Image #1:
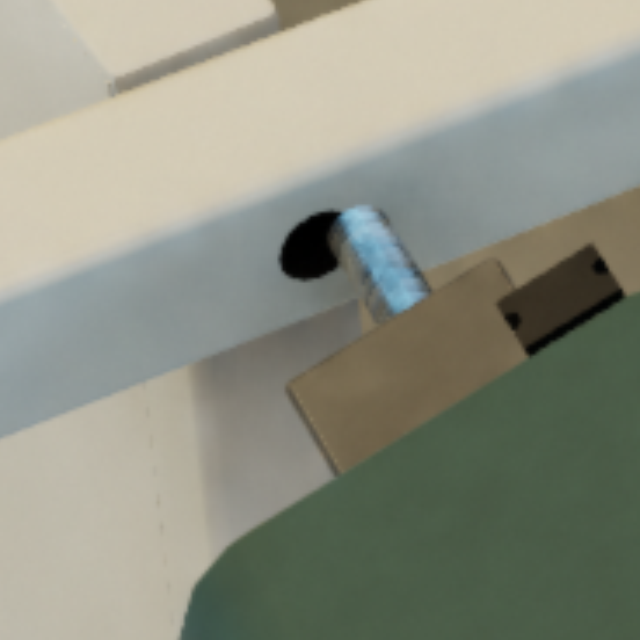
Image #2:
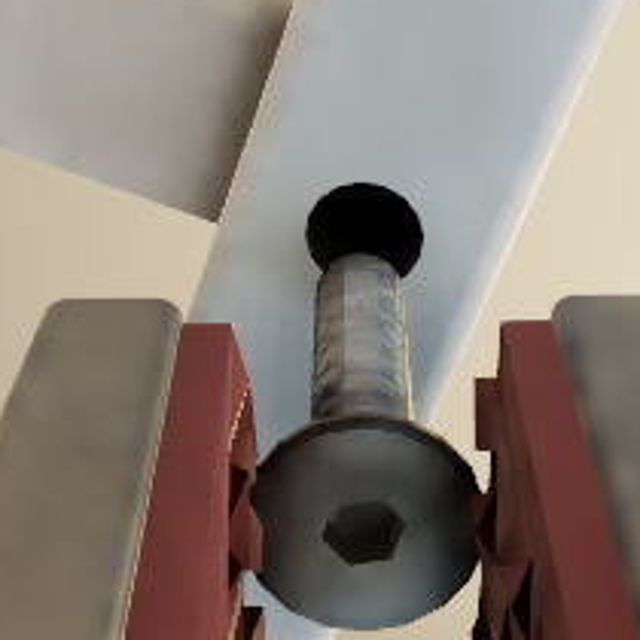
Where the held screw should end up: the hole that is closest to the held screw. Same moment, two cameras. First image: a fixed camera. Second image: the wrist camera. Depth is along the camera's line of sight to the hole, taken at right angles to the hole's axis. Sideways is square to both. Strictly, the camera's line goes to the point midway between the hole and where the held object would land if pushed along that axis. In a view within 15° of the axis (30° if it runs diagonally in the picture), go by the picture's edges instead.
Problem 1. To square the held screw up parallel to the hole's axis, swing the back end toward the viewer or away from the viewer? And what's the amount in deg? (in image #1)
8° away
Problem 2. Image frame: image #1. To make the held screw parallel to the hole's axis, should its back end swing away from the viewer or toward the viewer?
Away
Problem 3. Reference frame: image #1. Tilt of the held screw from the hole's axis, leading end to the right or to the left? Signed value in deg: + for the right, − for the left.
5
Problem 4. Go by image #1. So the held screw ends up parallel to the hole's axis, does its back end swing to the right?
Yes
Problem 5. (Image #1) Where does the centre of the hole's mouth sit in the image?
(318, 245)
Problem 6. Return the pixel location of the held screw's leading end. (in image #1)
(355, 227)
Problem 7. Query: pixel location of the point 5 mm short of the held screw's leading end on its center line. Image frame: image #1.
(379, 266)
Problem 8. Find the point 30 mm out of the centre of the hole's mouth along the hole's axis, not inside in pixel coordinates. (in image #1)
(512, 491)
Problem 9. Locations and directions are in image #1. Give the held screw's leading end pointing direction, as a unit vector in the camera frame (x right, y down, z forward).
[-0.38, -0.56, 0.74]
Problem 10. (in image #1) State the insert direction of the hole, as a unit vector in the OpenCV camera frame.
[-0.50, -0.59, 0.64]
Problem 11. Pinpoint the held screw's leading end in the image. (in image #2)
(359, 290)
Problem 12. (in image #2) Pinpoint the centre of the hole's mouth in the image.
(364, 236)
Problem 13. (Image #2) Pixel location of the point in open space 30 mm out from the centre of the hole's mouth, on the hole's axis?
(274, 570)
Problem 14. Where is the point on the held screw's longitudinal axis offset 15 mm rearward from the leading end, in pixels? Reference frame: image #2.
(361, 414)
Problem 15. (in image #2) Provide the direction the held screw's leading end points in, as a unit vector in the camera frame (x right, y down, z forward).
[0.02, -0.44, 0.90]
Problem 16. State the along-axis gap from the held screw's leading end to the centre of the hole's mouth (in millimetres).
0.6
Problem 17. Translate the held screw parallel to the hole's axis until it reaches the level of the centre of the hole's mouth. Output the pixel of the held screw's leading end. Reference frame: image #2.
(360, 285)
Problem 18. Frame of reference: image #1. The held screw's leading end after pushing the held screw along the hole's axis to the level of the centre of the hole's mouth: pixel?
(352, 223)
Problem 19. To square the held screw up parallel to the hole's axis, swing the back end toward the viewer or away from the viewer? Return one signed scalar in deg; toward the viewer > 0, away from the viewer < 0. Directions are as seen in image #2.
-7
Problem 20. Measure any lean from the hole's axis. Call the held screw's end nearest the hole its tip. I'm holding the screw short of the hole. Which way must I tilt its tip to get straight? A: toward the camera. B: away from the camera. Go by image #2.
A
